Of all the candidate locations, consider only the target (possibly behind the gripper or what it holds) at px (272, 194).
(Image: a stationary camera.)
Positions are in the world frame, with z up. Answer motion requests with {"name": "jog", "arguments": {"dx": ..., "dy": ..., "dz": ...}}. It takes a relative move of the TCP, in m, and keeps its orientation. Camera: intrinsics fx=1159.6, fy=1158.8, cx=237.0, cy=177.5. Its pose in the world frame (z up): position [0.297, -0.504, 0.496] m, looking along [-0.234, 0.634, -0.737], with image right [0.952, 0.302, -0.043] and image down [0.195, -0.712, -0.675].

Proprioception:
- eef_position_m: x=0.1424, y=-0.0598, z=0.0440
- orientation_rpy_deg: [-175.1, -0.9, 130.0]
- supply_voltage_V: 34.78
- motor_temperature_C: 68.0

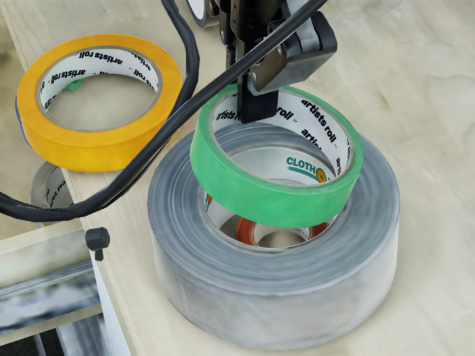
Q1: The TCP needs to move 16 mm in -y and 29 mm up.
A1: {"name": "jog", "arguments": {"dx": 0.0000, "dy": -0.0160, "dz": 0.0290}}
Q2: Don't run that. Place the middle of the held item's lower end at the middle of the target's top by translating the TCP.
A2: {"name": "jog", "arguments": {"dx": 0.0016, "dy": -0.0013, "dz": -0.0194}}
